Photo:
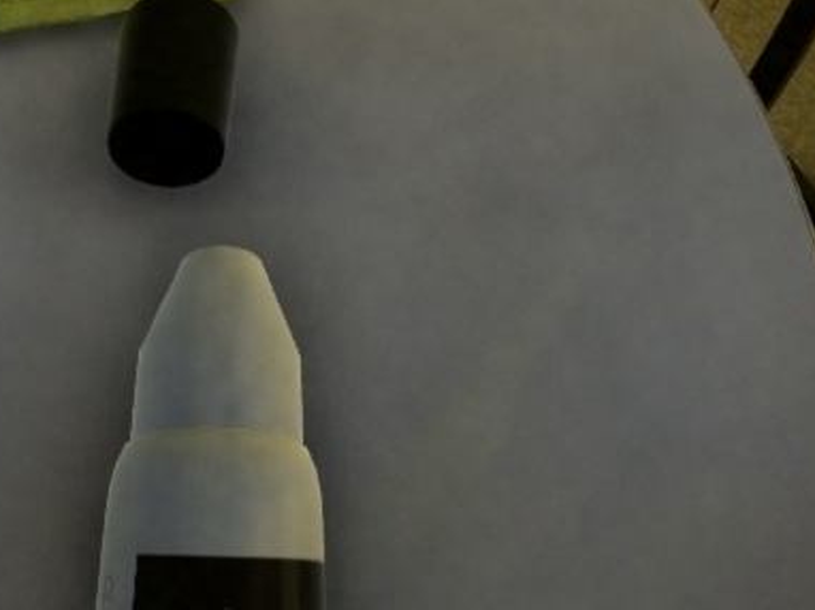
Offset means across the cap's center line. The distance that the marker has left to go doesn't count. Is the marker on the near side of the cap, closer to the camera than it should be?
Yes
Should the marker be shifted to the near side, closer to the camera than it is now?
No
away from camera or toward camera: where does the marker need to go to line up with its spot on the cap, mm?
away from camera, 5.9 mm
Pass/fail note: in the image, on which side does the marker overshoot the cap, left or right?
Right
